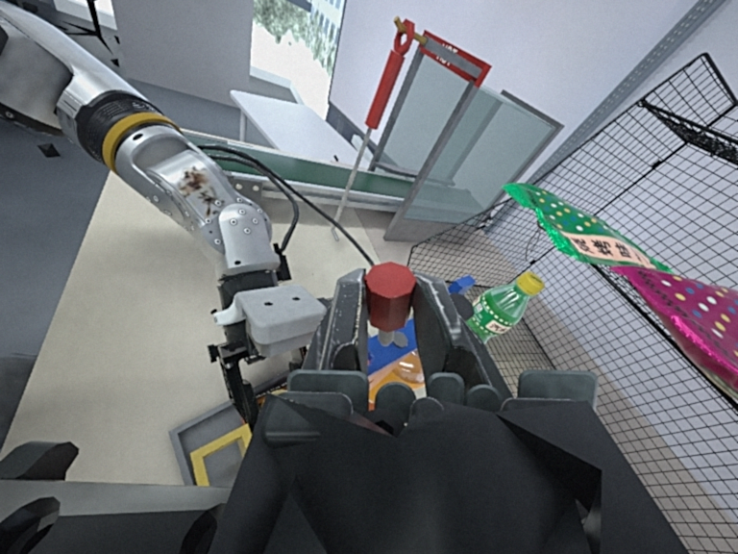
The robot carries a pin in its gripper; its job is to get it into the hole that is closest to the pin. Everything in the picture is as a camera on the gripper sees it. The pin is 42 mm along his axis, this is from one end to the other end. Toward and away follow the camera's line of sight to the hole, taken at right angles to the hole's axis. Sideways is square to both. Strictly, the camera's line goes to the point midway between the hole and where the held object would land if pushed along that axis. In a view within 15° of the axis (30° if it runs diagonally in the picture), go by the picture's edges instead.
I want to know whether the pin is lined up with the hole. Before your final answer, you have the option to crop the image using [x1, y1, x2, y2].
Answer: [330, 280, 450, 400]
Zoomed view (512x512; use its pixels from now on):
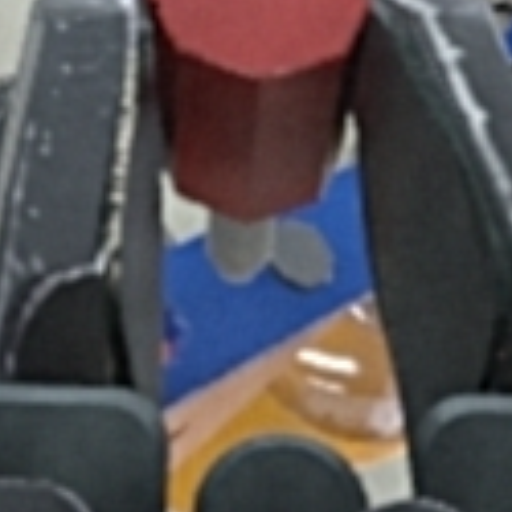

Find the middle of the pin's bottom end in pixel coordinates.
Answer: (236, 266)

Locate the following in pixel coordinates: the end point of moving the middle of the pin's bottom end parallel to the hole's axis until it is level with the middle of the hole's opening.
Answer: (153, 358)

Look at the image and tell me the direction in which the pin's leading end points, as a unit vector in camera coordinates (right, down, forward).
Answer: [0.00, 0.71, 0.70]

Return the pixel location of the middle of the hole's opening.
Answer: (153, 330)

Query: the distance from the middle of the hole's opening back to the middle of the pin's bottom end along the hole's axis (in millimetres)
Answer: 24

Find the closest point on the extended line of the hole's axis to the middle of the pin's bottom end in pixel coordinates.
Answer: (234, 236)

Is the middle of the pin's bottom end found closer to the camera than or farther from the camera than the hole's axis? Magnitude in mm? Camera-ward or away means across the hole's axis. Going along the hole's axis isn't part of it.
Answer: 3 mm closer

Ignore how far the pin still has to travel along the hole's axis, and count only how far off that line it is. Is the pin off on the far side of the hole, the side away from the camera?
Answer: No

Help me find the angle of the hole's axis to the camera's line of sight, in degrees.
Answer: 33

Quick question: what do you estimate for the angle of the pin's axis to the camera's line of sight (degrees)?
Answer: 31

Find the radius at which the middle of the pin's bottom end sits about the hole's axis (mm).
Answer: 4
